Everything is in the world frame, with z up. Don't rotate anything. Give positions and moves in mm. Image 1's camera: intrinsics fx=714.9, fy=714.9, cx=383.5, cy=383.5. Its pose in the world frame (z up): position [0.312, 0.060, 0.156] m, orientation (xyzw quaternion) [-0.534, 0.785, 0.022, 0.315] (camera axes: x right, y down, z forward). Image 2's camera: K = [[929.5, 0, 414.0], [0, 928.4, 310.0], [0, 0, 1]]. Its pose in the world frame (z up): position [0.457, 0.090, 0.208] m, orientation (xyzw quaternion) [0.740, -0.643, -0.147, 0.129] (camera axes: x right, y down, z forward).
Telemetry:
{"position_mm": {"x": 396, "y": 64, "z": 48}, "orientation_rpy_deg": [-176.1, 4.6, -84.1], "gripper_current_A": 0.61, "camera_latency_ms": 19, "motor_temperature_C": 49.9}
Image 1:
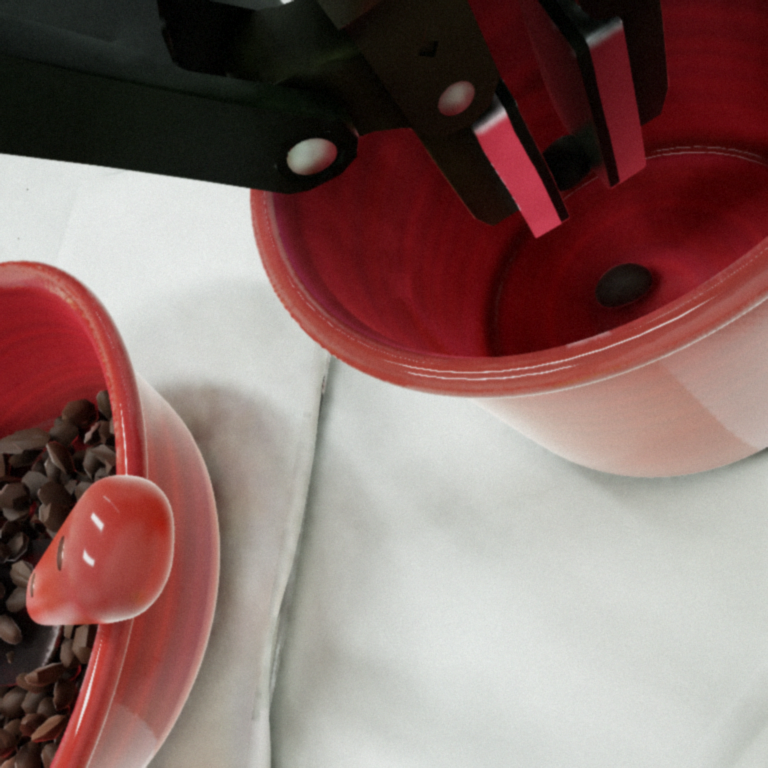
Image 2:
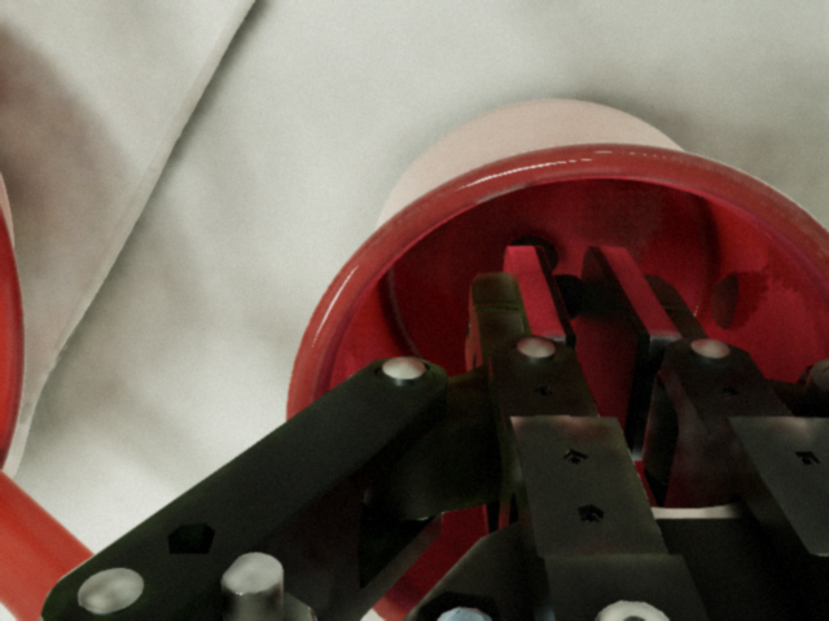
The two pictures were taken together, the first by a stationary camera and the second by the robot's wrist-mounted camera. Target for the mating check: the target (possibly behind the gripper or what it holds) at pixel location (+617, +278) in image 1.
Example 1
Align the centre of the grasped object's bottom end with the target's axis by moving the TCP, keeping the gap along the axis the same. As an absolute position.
{"x": 390, "y": 66, "z": 48}

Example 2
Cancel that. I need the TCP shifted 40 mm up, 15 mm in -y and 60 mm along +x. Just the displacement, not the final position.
{"x": 60, "y": -15, "z": 40}
